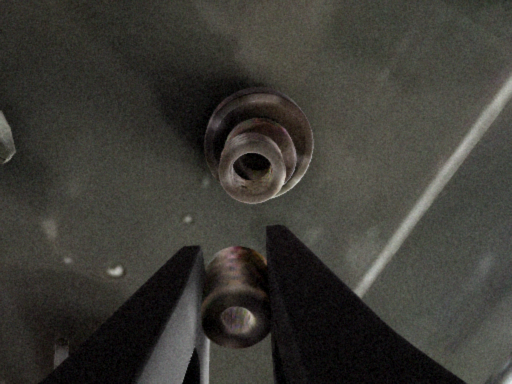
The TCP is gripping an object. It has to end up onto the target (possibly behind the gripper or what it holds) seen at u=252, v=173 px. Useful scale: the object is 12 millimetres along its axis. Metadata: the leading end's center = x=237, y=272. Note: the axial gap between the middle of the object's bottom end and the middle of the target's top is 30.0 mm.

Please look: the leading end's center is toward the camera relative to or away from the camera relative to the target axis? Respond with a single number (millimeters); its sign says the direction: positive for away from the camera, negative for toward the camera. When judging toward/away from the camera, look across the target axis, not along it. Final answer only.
7.4
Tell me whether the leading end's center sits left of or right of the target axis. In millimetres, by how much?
left, 3.5 mm
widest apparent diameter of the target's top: 68 px
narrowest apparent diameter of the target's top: 63 px
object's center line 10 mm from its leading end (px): x=237, y=311
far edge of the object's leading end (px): x=239, y=299
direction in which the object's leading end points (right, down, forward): [-0.03, -0.39, 0.92]
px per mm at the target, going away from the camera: 4.0
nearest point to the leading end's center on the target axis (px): x=257, y=233
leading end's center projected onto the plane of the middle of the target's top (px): x=238, y=203
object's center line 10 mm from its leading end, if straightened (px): x=237, y=310
